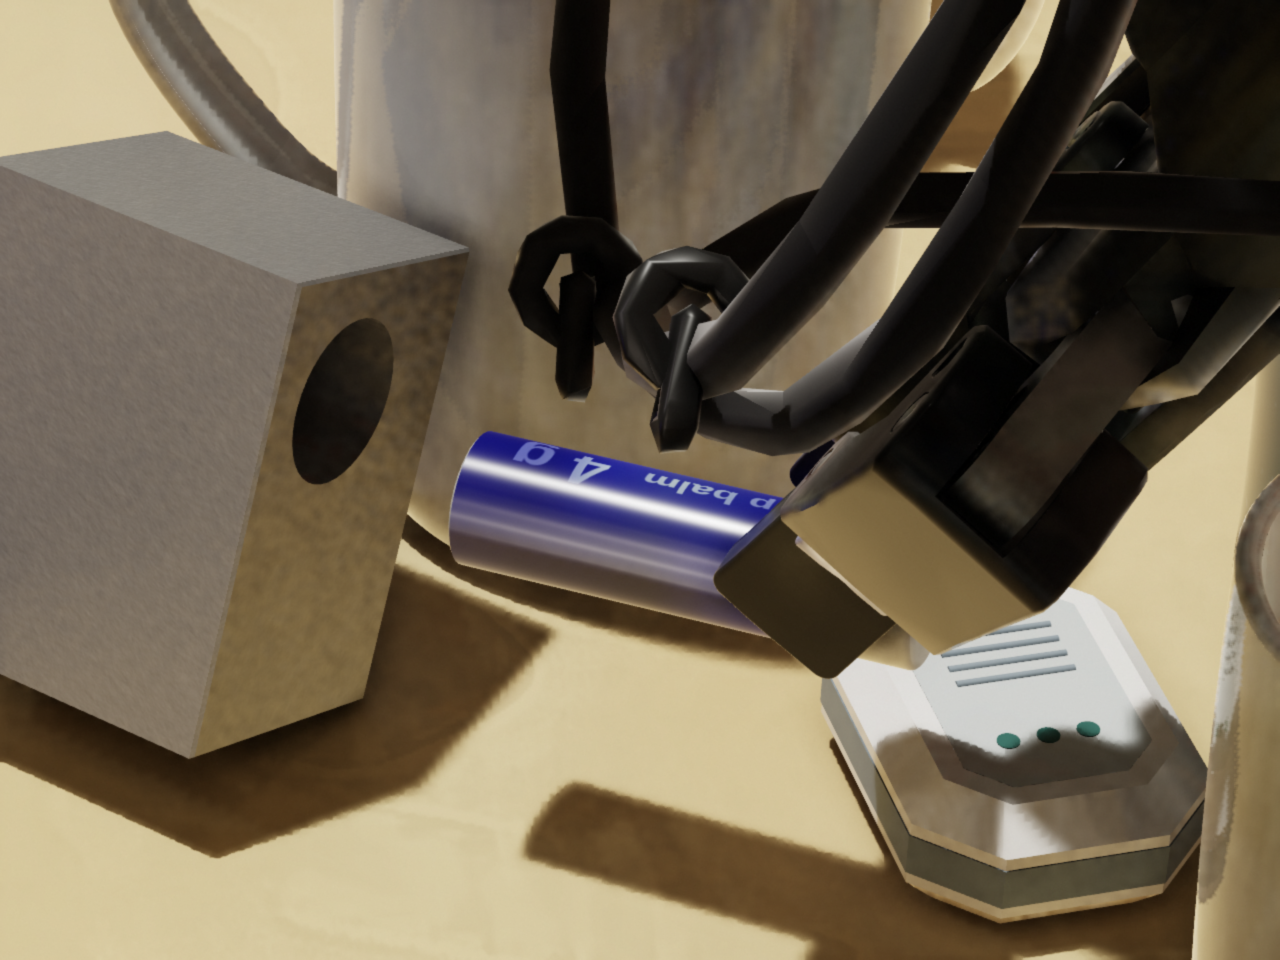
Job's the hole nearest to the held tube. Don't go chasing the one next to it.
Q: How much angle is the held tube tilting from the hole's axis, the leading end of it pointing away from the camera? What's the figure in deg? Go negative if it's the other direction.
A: -7
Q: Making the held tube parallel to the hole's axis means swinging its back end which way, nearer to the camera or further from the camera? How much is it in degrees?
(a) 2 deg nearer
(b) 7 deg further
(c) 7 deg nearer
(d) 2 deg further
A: c
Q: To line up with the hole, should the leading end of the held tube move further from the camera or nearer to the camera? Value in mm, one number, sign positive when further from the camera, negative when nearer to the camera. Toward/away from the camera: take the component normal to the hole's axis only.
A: 1
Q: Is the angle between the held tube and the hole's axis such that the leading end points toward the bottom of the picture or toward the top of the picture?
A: Down
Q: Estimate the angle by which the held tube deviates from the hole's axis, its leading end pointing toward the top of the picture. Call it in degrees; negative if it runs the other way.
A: -9
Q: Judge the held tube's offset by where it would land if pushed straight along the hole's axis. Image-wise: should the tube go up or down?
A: Up
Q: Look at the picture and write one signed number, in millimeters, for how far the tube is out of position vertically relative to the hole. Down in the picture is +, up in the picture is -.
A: +6 mm
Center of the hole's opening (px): (343, 401)
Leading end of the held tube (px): (473, 497)
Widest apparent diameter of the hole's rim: 176 px
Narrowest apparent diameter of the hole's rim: 82 px
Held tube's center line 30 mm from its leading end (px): (674, 544)
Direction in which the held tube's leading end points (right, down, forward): [-0.93, -0.21, 0.30]
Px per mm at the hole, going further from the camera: 3.3
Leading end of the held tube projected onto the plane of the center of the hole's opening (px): (327, 437)
